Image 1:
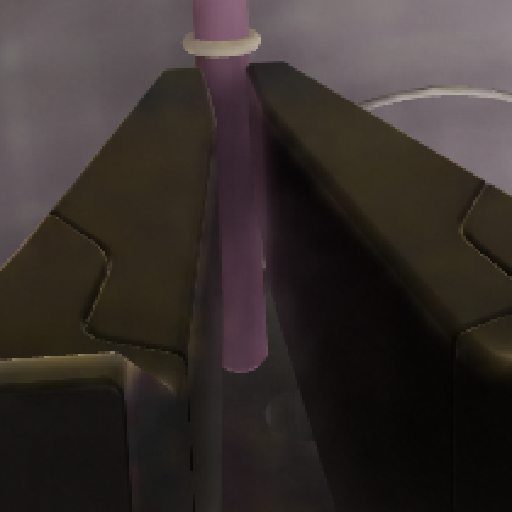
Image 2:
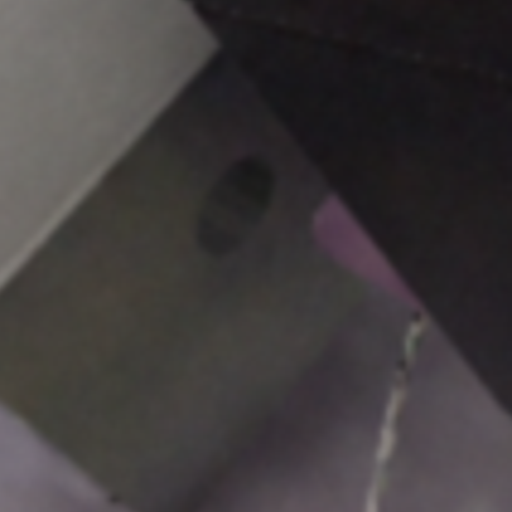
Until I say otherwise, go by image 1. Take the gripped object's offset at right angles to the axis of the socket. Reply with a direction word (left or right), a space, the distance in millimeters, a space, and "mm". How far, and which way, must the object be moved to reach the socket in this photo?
right 6.4 mm
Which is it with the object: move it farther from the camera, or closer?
Move it closer to the camera, 2.1 mm.
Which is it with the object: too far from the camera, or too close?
Too far from the camera, 2.1 mm.
